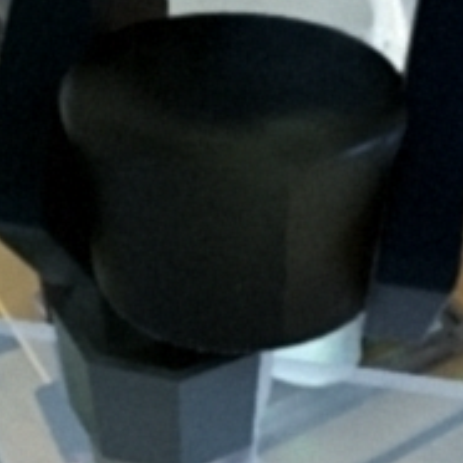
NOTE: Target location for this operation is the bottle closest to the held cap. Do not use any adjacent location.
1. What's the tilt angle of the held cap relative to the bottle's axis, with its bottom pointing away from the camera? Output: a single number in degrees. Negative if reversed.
0
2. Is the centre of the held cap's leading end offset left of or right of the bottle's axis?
right
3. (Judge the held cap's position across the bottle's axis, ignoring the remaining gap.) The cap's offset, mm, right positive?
8.0 mm
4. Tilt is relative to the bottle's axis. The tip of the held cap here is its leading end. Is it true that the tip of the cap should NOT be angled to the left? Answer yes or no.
no
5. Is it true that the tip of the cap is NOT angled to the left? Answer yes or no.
yes
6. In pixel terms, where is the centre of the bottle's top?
(169, 299)
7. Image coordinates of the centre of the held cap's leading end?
(243, 259)
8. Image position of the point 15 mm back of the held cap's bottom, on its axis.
(242, 125)
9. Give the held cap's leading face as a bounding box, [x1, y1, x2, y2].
[97, 182, 383, 359]
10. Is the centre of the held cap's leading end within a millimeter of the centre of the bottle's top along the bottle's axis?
no
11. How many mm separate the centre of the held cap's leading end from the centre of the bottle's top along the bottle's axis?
6.5 mm
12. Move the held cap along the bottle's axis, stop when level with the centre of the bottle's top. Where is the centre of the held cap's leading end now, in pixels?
(240, 304)
